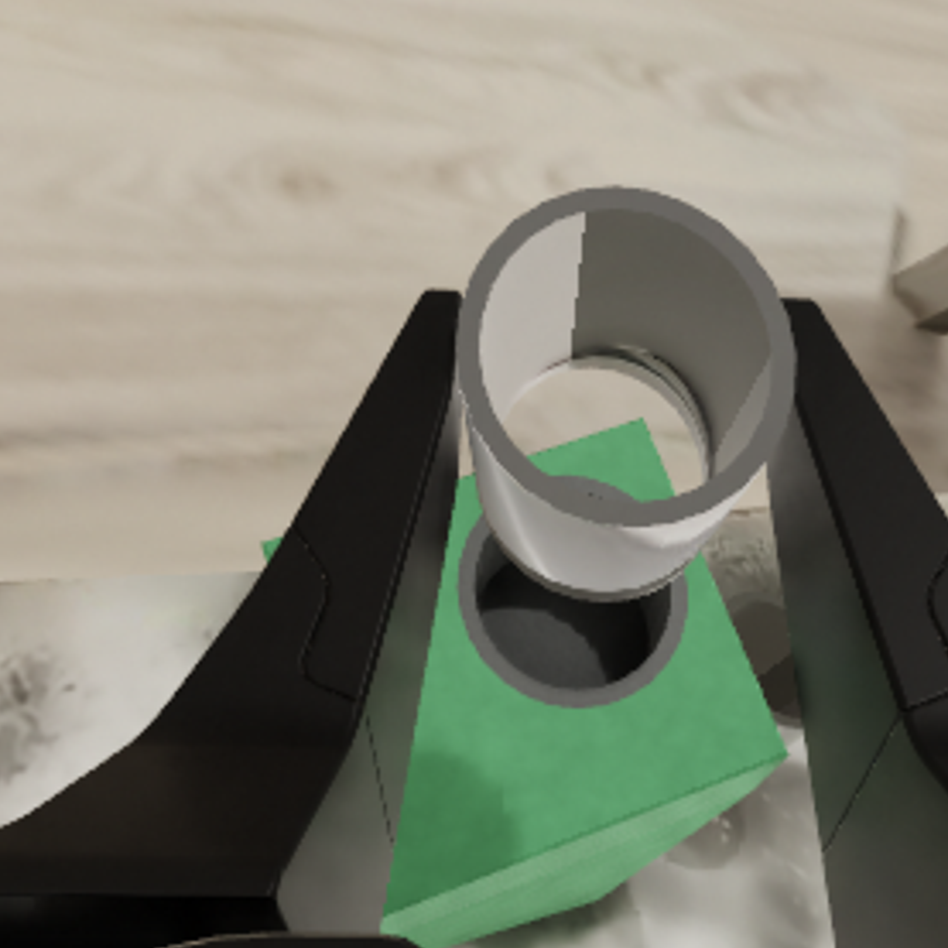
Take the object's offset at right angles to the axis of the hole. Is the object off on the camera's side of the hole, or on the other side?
the camera's side
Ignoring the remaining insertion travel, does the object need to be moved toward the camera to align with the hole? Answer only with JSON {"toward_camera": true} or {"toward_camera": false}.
{"toward_camera": false}
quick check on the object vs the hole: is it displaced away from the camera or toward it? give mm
toward the camera, 11.1 mm
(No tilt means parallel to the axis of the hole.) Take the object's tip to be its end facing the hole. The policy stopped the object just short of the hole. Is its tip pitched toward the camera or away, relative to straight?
Its tip is pitched away from the camera.
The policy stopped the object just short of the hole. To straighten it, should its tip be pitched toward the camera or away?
Its tip should be pitched toward the camera.
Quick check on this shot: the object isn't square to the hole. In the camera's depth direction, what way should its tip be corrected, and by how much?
Toward the camera, 10°
